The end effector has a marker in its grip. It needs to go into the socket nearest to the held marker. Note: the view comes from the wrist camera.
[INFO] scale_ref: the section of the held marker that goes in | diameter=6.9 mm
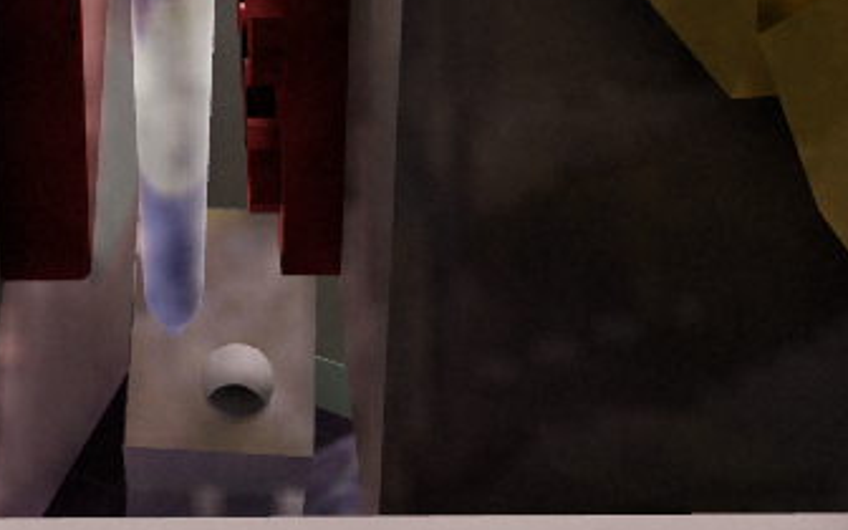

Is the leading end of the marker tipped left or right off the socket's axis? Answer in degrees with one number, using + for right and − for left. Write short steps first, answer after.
Leading end at (173, 331)
50 mm back along its center line: (173, 186)
If it were straight, that would be at (169, 194)
The difference has a component of 3.6 px right
At about 9.72 px/mm, that's 3.6 / 9.72 = 0.4 mm
Its back end leans asin(0.4 / 50) = 0° that way
Answer: 0
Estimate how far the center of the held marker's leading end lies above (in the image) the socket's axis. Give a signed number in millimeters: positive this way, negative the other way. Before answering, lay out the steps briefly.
Leading end at (173, 331), socket at (237, 381)
Gap along the axis ≈ 30.7 mm
Pushed straight in, it lands at (175, 394)
Its miss has a component of 12.8 px down in the image
Scale that way ≈ 7.29 px/mm
Offset = 12.8 / 7.29 = 1.8 mm
Answer: -1.8
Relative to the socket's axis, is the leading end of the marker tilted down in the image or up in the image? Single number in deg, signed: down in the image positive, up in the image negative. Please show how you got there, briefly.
Leading end at (173, 331)
50 mm back along its center line: (173, 186)
If it were straight, that would be at (169, 194)
The difference has a component of 7.2 px up in the image
At about 9.34 px/mm, that's 7.2 / 9.34 = 0.8 mm
Its back end leans asin(0.8 / 50) = 1° that way, so its leading end points down in the image
Answer: +1
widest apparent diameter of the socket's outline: 76 px
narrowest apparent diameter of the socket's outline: 73 px
